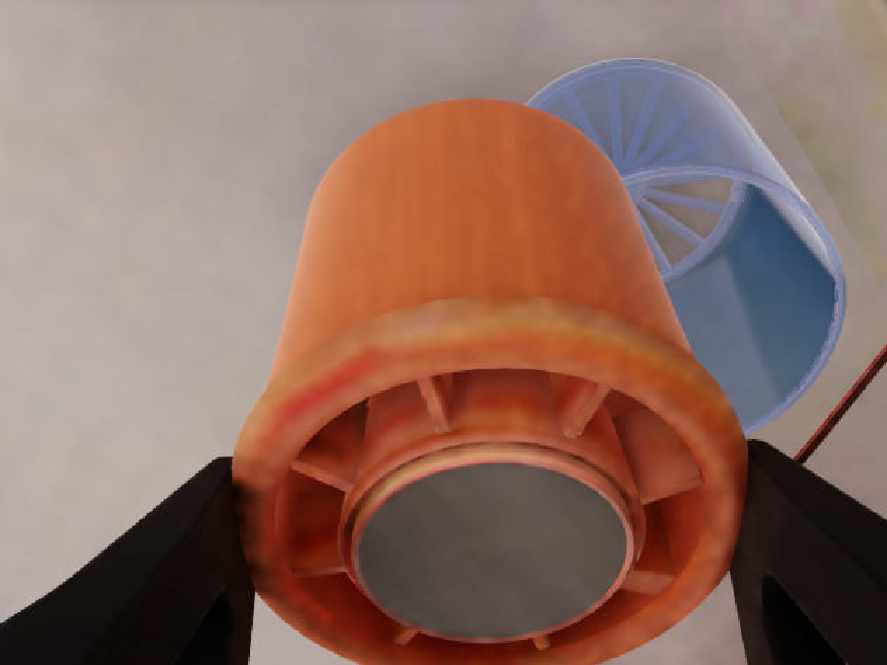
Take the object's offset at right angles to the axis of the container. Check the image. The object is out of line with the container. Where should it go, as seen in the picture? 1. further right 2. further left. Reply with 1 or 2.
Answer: 1
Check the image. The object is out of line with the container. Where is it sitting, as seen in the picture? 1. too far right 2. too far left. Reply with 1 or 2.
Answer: 2
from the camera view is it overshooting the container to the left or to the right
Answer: to the left
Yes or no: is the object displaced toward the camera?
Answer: Yes
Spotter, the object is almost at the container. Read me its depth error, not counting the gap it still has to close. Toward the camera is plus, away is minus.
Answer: +23.8 mm
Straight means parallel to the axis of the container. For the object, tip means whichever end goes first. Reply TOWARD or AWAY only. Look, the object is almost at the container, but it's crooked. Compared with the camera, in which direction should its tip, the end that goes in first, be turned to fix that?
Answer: AWAY
